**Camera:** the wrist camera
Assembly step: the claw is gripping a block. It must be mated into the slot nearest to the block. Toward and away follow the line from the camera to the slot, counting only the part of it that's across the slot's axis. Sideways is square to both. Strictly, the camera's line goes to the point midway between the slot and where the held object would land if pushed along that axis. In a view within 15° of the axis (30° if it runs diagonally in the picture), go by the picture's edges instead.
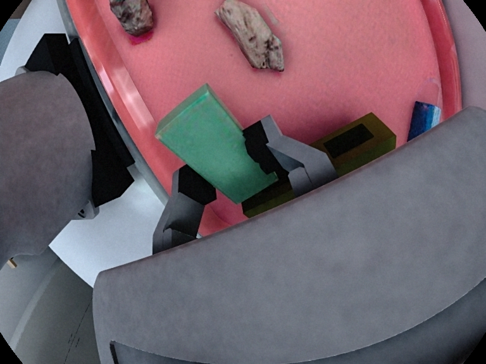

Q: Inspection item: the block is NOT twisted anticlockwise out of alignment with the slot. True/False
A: False
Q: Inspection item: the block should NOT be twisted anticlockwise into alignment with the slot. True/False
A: True
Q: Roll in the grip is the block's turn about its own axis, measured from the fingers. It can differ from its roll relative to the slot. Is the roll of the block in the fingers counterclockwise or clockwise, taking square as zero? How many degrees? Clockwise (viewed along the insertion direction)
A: counterclockwise, 7 degrees
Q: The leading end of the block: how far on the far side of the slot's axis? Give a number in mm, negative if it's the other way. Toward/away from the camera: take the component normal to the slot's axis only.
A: -0.6
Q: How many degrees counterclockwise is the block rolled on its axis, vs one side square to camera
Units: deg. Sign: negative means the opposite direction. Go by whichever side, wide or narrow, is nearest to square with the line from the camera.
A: -17
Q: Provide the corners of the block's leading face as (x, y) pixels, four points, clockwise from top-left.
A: (232, 189), (271, 165), (279, 180), (236, 205)
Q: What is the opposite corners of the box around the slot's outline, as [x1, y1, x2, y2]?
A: [251, 159, 299, 197]
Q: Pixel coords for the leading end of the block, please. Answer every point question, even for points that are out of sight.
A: (254, 185)
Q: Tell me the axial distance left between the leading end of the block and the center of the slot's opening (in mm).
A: 7.5 mm
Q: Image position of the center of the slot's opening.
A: (274, 178)
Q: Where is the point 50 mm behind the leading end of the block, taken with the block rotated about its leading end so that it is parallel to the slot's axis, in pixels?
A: (198, 127)
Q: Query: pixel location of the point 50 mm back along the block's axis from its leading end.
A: (198, 126)
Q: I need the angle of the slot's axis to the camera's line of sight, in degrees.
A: 42 degrees
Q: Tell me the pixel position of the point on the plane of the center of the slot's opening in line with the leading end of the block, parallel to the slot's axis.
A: (260, 191)
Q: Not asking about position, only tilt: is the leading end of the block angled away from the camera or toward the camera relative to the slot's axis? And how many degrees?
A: toward, 1 degree
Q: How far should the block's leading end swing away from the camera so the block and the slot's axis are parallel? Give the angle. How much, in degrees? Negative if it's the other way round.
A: +1
